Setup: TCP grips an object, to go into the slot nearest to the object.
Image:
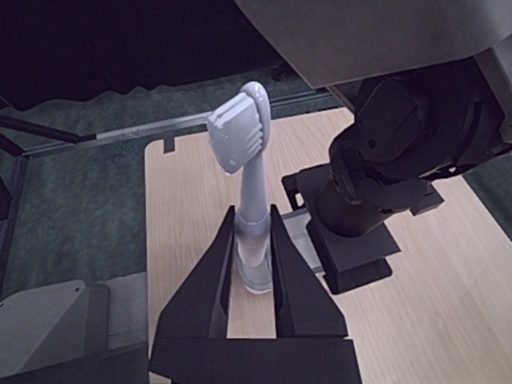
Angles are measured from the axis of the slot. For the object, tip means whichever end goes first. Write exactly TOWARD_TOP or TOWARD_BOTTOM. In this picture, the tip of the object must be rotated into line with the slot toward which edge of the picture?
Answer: TOWARD_BOTTOM
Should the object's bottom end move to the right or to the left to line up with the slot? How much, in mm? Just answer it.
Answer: right, 0.2 mm
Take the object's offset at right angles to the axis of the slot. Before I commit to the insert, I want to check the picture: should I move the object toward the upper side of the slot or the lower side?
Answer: Move it toward the upper side in the picture.
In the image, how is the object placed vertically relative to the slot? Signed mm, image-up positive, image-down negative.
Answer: -1.8 mm
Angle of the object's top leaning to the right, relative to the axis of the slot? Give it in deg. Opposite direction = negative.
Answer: 0.7
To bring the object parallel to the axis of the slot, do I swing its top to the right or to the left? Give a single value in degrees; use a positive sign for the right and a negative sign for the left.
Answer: -0.7
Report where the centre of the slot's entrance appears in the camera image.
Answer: (252, 256)
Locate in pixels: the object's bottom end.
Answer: (252, 255)
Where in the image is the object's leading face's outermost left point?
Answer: (241, 255)
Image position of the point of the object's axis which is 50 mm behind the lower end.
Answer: (252, 246)
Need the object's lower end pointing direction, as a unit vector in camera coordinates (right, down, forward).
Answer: [-0.01, 0.42, 0.91]
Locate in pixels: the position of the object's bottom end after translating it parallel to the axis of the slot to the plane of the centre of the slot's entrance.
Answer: (252, 257)
